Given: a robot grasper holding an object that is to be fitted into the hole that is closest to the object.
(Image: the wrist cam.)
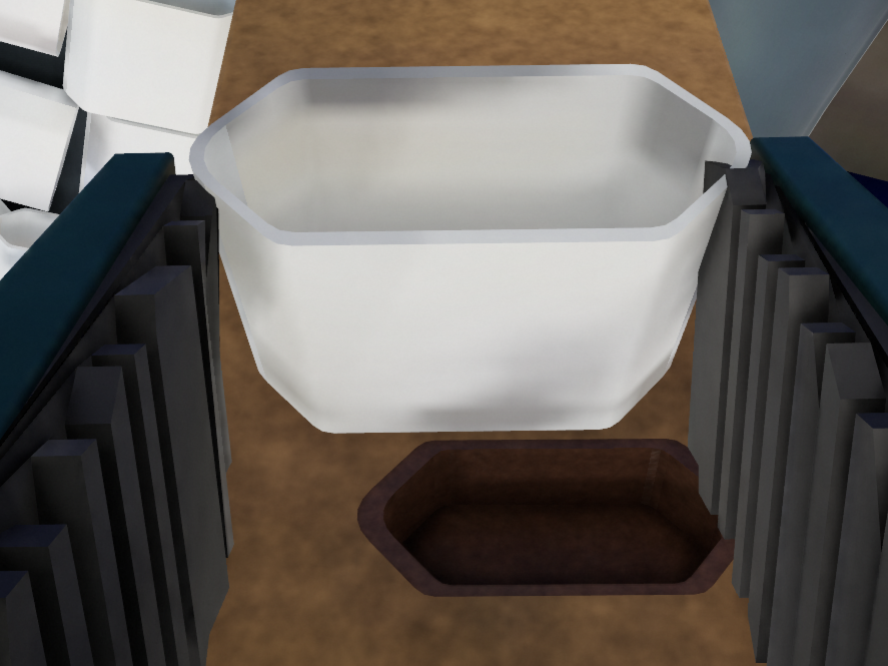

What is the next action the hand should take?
Swing the object's back end 14 deg away from the camera, pivoting on its leading end. Shift the object 10 mm right and 9 mm away from the camera. Then slide it straight in.

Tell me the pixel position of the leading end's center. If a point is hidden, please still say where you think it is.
(464, 359)

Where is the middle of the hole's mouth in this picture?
(557, 513)

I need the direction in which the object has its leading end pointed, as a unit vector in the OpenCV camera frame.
[0.00, 0.55, 0.84]

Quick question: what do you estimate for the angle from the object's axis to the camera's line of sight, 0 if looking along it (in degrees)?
25 deg

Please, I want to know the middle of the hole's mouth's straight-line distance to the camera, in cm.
13.6 cm

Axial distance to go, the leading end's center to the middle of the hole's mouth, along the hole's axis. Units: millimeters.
37 mm

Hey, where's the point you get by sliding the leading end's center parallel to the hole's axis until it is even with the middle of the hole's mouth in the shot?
(459, 579)

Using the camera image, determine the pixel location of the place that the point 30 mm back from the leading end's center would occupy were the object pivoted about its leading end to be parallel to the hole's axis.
(470, 79)
